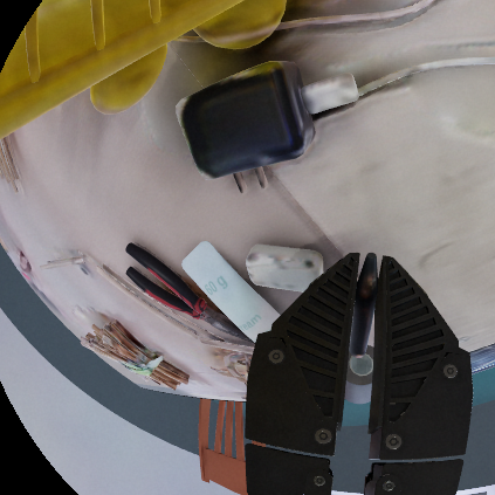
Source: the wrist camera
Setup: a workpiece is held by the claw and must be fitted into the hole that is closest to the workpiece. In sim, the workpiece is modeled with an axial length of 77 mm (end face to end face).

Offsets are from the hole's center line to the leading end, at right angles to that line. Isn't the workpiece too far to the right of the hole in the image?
No
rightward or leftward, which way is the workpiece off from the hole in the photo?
leftward
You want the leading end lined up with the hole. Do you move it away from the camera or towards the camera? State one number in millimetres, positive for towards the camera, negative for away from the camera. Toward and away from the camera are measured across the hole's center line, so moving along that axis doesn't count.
-1.5
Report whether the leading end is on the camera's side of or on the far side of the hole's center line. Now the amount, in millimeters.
camera's side, 1.5 mm
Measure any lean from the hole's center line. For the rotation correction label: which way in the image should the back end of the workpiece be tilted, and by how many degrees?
Left, 3°
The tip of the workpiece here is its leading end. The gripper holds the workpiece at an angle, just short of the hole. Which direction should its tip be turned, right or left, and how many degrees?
Right, 3 degrees
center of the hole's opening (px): x=361, y=363
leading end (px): x=357, y=350
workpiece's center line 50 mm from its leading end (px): x=365, y=298
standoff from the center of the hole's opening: 21.6 mm
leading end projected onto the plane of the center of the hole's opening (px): x=356, y=365
